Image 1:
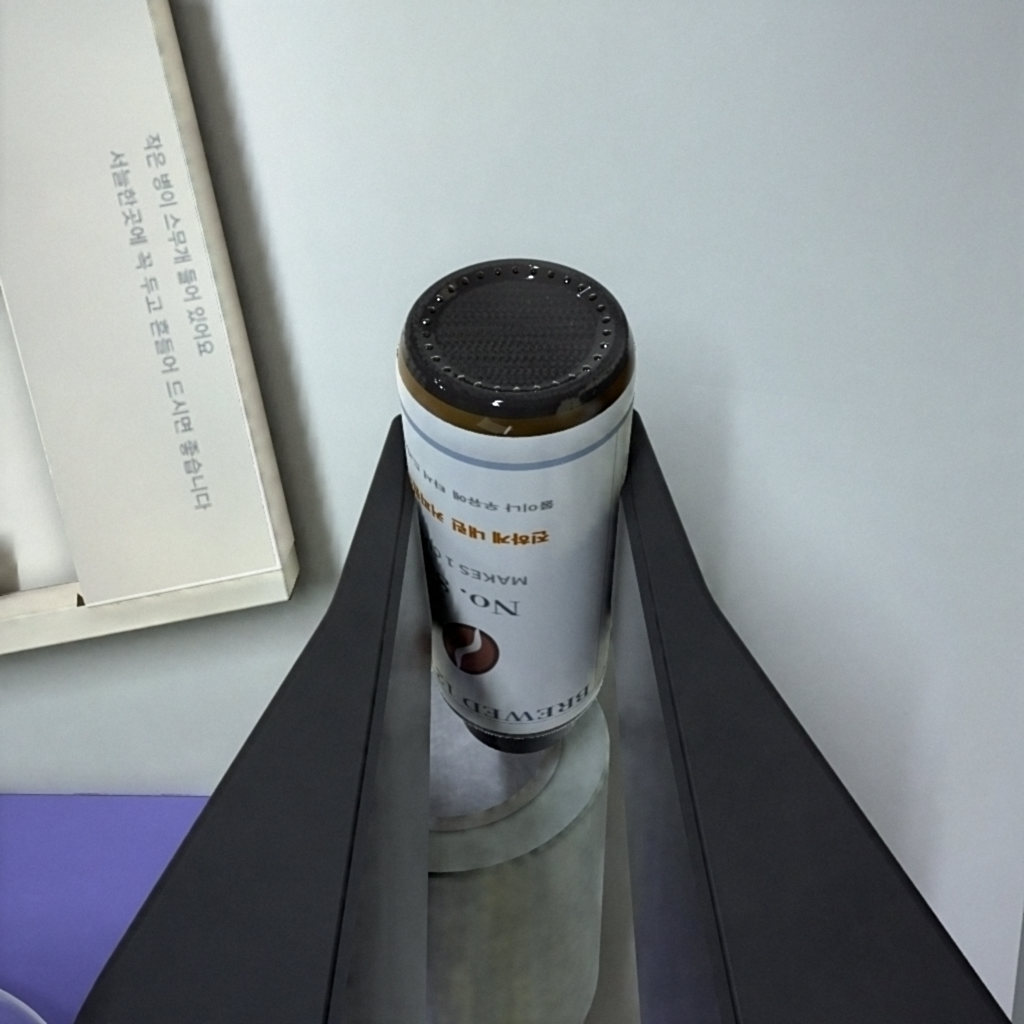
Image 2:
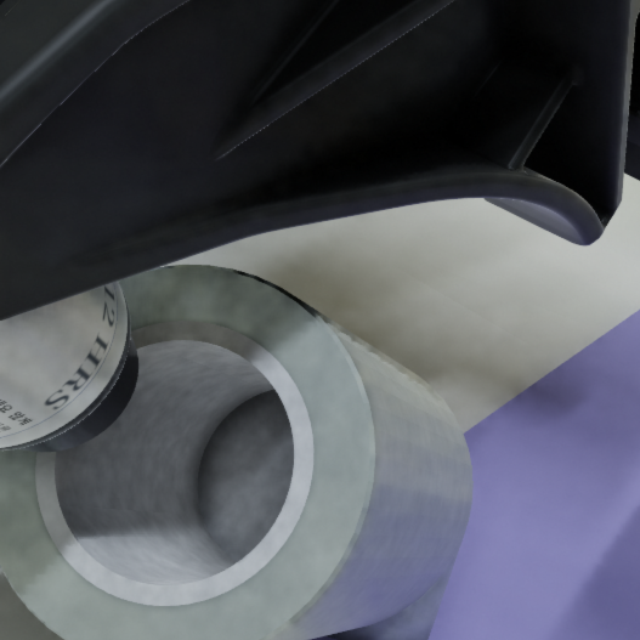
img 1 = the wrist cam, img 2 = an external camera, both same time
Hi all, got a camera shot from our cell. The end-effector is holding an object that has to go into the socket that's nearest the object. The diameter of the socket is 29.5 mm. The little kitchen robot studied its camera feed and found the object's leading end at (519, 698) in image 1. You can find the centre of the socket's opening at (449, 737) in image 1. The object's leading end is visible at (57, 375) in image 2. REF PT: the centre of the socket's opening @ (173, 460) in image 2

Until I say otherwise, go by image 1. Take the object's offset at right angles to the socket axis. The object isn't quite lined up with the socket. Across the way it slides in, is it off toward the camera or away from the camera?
toward
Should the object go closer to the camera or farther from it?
Farther
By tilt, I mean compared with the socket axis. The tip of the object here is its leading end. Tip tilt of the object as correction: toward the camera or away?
As correction, the tip should be tilted 13.0° toward the camera.
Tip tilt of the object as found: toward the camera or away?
As found, the tip is tilted 13.0° away from the camera.
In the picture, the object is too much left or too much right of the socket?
Too much right
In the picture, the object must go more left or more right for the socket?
More left
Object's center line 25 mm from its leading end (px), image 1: (518, 597)
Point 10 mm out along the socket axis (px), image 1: (446, 692)
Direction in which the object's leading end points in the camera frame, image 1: [0.01, 0.64, 0.77]
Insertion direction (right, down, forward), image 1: [0.02, 0.80, 0.61]
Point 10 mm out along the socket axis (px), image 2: (131, 453)
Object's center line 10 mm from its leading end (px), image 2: (13, 341)
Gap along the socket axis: 1.25 cm
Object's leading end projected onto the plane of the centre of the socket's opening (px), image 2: (115, 392)
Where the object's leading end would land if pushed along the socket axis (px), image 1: (520, 756)
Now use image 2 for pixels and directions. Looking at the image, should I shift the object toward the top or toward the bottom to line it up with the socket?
Shift it toward the bottom of the image.
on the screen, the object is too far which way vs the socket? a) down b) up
b
